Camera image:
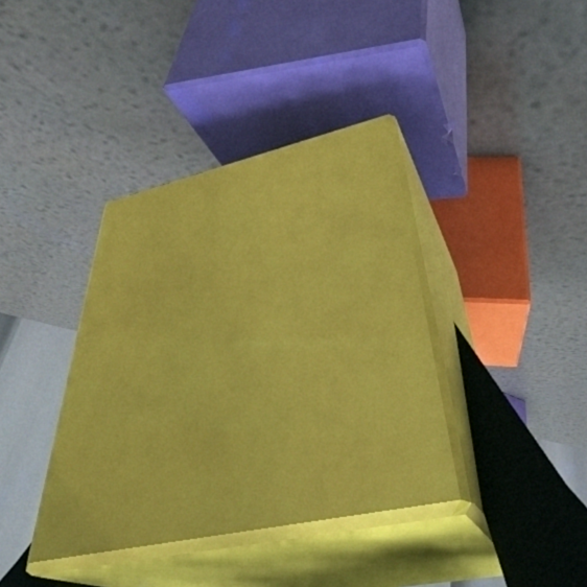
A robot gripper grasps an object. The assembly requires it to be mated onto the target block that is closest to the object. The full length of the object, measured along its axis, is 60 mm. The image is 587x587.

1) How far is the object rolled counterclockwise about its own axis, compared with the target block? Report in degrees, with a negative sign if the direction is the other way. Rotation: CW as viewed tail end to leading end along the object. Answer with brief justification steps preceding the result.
Across its leading end, its midline runs from (179, 270) to (429, 202)
Matched to the target block, that would run from (178, 268) to (430, 204)
So it's rolled about 1° counterclockwise
So: 1
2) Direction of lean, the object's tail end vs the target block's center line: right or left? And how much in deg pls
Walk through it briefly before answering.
Leading end at (298, 238)
50 mm back along its center line: (309, 501)
If it were straight, that would be at (251, 504)
The difference has a component of 55.4 px right
At about 6.29 px/mm, that's 55.4 / 6.29 = 8.8 mm
Its tail end leans asin(8.8 / 50) = 10° that way, so its leading end points left
So: right, 10 degrees
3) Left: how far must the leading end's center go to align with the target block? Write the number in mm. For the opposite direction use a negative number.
-2.2
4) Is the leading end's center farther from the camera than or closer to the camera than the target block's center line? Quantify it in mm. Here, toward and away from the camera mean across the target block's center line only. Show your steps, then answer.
Leading end at (298, 238), target block at (323, 147)
Gap along the axis ≈ 20.3 mm
Pushed straight on, it lands at (311, 161)
Its miss has a component of 15.8 px farther from the camera
Scale that way ≈ 2.72 px/mm
Offset = 15.8 / 2.72 = 5.8 mm
So: farther, 5.8 mm
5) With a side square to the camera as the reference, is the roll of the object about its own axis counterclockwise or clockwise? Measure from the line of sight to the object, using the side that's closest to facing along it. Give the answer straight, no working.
counterclockwise
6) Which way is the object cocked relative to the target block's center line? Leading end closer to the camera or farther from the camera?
farther
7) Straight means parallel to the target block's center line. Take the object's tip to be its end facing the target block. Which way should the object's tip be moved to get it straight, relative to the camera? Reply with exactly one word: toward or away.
toward
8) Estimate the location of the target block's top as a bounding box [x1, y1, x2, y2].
[158, 39, 468, 216]
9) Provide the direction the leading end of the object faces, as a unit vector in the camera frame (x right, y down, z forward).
[-0.06, -0.77, 0.64]
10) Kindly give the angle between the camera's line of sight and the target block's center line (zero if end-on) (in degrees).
52 degrees
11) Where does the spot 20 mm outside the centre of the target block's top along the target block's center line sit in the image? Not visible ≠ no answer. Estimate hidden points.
(311, 224)
